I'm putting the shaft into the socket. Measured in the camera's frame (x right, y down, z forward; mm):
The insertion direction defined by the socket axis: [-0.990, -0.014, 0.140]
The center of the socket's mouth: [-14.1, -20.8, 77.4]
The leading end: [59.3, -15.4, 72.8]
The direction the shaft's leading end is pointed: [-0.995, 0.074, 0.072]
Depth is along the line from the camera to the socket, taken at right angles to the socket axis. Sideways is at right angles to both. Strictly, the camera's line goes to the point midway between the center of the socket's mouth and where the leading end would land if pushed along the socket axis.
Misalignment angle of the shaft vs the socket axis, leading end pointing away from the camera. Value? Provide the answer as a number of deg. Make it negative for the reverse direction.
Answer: -4.9

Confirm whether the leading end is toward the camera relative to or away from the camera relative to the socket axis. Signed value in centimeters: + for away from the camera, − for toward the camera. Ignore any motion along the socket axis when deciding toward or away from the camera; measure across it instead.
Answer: 0.46

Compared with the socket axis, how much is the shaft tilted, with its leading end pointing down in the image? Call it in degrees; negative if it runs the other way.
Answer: 4.0

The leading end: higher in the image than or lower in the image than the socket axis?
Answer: Lower
